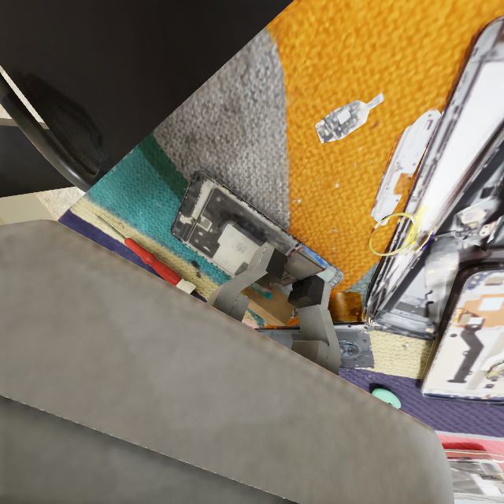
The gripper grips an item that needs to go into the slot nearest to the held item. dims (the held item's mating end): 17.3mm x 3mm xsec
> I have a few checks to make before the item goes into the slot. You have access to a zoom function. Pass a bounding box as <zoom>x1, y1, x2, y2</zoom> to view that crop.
<zoom>220, 240, 320, 340</zoom>
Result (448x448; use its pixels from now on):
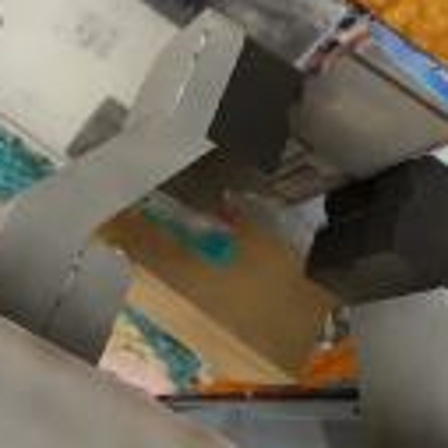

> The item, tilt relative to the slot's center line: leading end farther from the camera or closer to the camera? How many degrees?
9° closer

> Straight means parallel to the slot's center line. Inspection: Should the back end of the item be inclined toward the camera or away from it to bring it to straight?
The back end should be inclined 9° toward the camera.

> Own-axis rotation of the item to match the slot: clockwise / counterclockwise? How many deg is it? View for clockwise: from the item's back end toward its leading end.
7° clockwise

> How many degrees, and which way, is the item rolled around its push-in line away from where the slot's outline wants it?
7° counterclockwise.

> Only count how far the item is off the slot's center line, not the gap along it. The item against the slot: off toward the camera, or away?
toward the camera

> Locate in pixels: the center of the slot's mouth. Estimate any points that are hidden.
[181, 221]

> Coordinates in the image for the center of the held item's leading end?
[166, 209]

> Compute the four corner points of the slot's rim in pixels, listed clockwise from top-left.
[146, 180], [228, 241], [216, 262], [133, 199]

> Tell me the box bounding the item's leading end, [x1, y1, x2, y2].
[131, 183, 200, 235]

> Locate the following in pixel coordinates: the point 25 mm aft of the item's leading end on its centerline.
[242, 173]

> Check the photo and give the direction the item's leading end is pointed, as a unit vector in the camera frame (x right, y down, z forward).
[-0.44, 0.37, 0.82]

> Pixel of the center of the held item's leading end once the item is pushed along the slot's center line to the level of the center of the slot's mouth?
[157, 213]
